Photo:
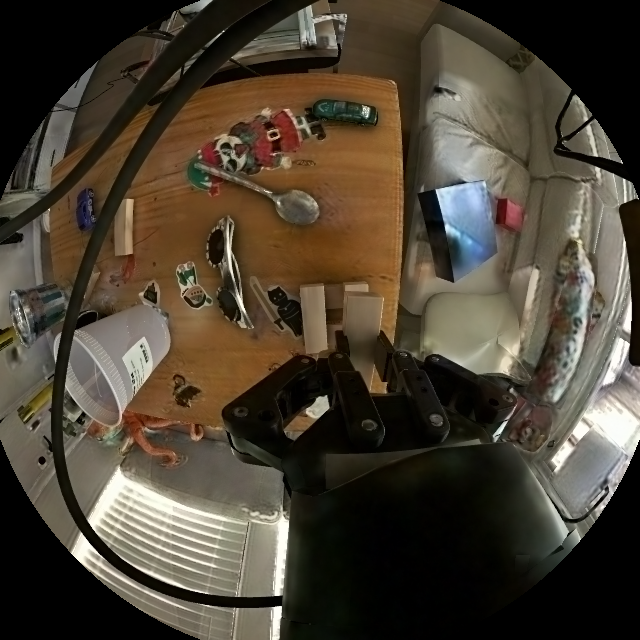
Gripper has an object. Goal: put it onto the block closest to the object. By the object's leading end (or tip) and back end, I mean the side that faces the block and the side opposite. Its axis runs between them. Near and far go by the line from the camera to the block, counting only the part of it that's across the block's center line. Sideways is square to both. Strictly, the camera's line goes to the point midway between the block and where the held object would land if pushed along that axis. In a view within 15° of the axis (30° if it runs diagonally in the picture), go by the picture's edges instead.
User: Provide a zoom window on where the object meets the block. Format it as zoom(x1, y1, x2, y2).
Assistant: zoom(250, 240, 440, 430)
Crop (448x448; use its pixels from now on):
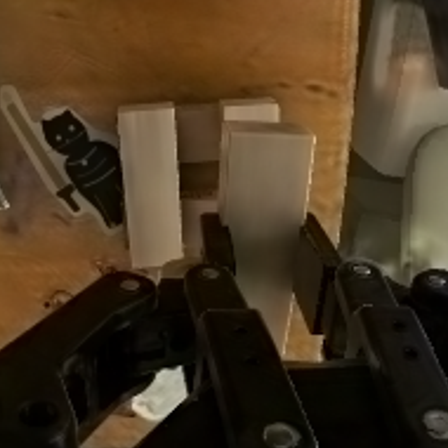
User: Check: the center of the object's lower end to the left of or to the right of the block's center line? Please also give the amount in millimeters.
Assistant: Left, 7.2 mm
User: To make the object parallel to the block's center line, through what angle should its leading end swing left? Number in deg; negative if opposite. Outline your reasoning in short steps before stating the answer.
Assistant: Leading end at (252, 235)
10 mm back along its center line: (258, 250)
If it were straight, that would be at (258, 249)
The difference has a component of 0.6 px left
At about 3.3 px/mm, that's 0.6 / 3.3 = 0.2 mm
Its back end leans asin(0.2 / 10) = 1° that way, so its leading end points right
Final answer: 1
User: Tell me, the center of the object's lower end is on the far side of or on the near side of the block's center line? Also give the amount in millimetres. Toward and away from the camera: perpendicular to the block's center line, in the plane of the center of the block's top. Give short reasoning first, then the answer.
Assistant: Leading end at (252, 235), block at (252, 186)
Gap along the axis ≈ 74.1 mm
Pushed straight on, it lands at (224, 163)
Its miss has a component of 32.2 px to the near side
Scale that way ≈ 2.09 px/mm
Offset = 32.2 / 2.09 = 15.4 mm
Final answer: Near side, 15.4 mm
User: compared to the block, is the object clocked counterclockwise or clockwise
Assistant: clockwise
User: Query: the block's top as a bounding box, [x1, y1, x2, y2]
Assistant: [222, 103, 279, 262]
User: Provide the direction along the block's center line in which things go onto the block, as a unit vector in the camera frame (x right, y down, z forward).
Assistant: [-0.02, -0.35, 0.94]
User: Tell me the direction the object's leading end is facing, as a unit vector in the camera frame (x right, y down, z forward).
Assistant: [-0.01, -0.36, 0.93]
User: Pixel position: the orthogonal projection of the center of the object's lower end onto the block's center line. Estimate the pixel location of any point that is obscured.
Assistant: (289, 264)
